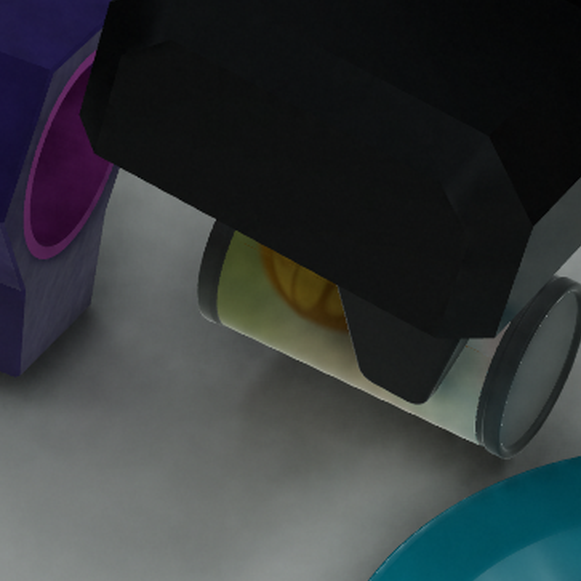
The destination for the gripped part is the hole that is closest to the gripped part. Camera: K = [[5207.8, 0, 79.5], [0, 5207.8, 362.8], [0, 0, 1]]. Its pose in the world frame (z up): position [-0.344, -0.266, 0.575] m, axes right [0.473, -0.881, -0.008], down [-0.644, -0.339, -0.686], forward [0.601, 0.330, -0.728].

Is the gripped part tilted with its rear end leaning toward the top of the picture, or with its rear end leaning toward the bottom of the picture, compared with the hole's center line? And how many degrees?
Down, 3.3 degrees

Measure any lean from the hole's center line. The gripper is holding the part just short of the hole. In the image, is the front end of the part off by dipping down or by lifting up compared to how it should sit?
up

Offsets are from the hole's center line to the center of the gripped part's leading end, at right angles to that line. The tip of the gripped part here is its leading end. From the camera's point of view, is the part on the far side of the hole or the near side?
The far side

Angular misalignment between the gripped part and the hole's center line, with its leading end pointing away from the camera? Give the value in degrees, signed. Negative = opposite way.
1.1

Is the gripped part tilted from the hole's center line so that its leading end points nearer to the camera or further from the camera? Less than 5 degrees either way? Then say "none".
none

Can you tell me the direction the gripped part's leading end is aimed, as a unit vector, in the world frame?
[0.06, 1.00, 0.02]

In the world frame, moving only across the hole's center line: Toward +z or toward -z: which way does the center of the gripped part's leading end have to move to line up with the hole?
+z

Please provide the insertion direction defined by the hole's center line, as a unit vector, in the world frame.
[0.00, 1.00, 0.00]

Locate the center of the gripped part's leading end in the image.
(243, 232)

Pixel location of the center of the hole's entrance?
(77, 152)

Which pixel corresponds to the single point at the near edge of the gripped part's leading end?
(213, 221)

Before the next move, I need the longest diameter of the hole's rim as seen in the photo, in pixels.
200 px

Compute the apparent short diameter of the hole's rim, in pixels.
69 px

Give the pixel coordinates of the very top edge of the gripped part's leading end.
(280, 146)

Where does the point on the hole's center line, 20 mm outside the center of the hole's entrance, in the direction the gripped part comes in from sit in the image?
(197, 197)

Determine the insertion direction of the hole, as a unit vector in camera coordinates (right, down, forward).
[-0.88, -0.34, 0.33]

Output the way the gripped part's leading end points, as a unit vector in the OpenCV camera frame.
[-0.85, -0.39, 0.35]

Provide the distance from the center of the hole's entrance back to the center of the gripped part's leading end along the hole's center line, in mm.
22.9 mm

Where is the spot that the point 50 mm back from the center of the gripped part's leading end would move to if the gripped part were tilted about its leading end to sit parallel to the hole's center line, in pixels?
(548, 346)

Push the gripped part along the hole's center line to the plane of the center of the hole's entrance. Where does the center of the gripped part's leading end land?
(107, 182)
